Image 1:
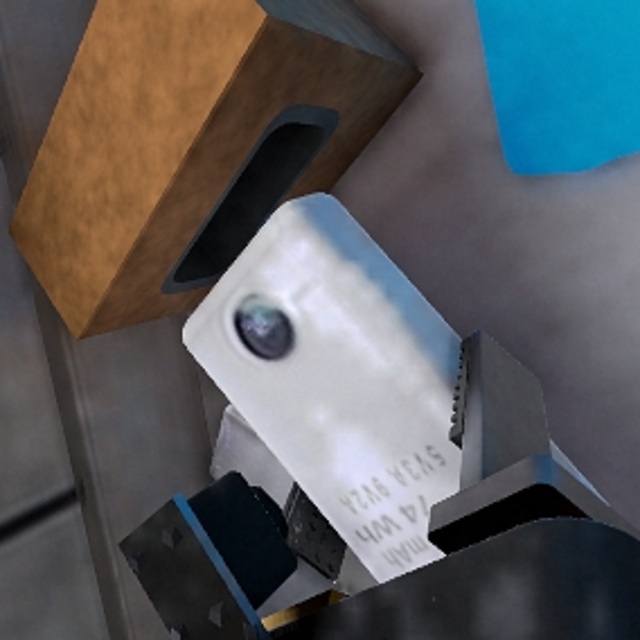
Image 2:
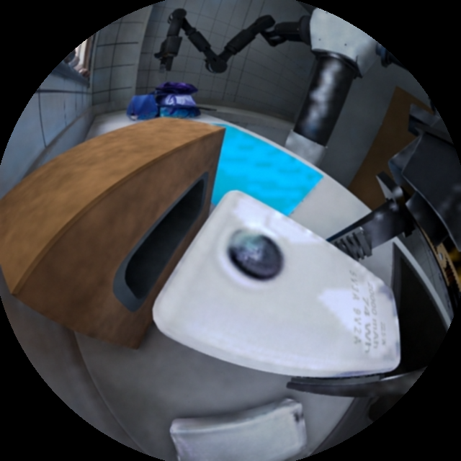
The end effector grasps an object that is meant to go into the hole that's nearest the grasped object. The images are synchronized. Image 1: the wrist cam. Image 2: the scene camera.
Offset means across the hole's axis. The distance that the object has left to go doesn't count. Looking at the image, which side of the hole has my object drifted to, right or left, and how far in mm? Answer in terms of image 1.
Left, 11 mm

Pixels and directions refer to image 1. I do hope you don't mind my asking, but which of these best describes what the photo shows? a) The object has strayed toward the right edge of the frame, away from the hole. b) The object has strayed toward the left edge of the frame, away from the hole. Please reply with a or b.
b

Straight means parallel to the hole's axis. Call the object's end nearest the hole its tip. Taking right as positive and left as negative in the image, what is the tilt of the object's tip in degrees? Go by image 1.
-3°

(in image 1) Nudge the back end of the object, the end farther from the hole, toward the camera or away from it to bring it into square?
Toward the camera

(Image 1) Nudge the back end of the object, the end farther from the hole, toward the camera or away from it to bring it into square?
Toward the camera

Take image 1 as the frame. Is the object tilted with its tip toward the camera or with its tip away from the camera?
It's tilted 8° with its tip toward the camera.
